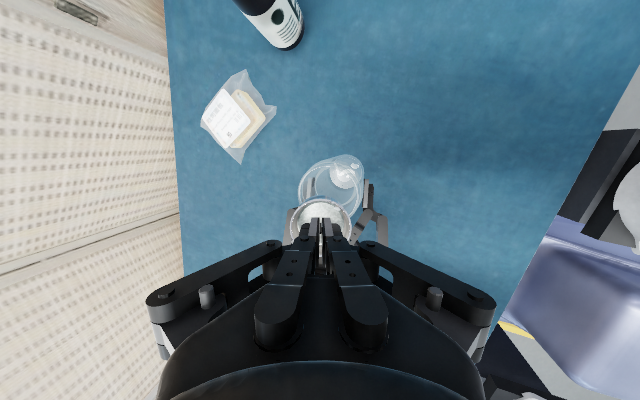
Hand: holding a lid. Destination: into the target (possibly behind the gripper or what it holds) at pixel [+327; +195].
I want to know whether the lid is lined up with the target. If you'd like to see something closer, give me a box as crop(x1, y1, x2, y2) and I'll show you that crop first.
crop(260, 150, 390, 280)
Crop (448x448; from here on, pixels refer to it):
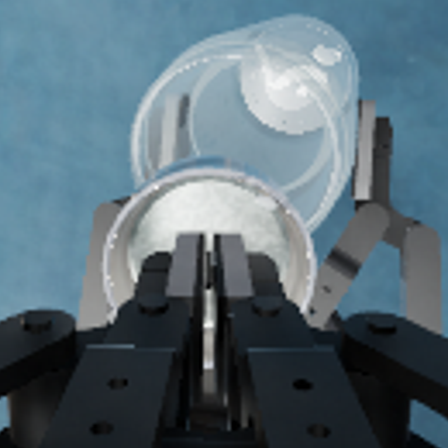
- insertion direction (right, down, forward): [0.22, -0.26, 0.94]
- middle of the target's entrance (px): (232, 157)
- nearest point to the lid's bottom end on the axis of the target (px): (222, 171)
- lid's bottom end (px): (209, 240)
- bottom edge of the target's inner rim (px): (231, 247)
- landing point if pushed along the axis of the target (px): (220, 222)
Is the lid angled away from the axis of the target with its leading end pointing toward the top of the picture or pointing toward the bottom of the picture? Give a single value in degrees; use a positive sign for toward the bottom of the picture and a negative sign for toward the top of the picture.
1
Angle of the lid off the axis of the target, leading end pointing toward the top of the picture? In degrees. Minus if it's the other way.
-1
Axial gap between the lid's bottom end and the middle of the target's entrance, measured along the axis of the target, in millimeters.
Hard to tell from this far: about 6 to 26 mm. A closer look would settle it.
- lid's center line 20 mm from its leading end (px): (209, 269)
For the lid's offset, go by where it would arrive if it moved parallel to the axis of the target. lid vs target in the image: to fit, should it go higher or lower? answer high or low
high
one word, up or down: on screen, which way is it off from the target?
down
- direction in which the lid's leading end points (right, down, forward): [0.01, -0.25, 0.97]
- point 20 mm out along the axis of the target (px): (218, 176)
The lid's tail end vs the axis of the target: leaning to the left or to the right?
right
